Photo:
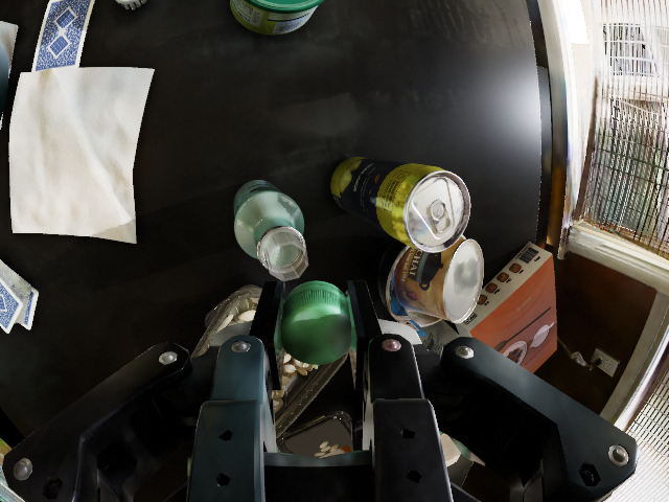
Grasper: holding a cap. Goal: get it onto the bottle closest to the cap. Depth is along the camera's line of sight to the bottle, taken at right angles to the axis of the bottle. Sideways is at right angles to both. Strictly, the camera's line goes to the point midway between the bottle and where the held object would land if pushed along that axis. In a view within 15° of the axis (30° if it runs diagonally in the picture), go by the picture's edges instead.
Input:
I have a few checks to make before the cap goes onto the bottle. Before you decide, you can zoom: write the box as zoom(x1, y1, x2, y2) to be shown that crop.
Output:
zoom(230, 230, 380, 380)
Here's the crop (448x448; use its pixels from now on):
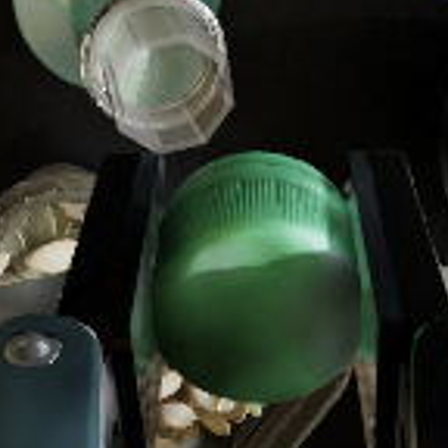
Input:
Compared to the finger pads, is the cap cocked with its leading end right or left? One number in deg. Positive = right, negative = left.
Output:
0.5
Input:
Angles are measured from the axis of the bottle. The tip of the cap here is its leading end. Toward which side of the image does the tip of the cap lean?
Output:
Right
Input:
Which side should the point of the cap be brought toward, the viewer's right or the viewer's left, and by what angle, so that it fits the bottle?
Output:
The viewer's left, 15.1°
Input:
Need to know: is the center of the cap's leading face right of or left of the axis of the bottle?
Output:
right
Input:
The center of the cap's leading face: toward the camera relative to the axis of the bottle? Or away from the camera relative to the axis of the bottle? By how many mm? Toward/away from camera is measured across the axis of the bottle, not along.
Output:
away, 7.7 mm
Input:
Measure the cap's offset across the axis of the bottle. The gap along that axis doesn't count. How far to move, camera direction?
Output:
7.7 mm toward the camera.
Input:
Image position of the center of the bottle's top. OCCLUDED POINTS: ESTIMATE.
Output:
[173, 94]
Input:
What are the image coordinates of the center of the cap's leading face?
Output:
[258, 237]
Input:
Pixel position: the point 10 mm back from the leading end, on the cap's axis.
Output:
[257, 280]
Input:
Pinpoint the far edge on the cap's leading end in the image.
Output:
[295, 309]
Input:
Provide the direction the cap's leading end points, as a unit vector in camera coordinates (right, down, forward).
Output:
[-0.05, -0.34, 0.94]
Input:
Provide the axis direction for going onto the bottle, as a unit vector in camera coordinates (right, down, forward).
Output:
[-0.33, -0.32, 0.89]
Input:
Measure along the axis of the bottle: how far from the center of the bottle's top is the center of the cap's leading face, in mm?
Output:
35.9 mm
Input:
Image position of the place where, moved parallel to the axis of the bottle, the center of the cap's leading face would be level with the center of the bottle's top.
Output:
[197, 130]
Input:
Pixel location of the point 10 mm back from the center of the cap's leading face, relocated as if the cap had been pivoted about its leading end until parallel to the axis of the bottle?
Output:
[281, 278]
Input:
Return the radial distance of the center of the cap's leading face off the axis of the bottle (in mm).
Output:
7.7 mm
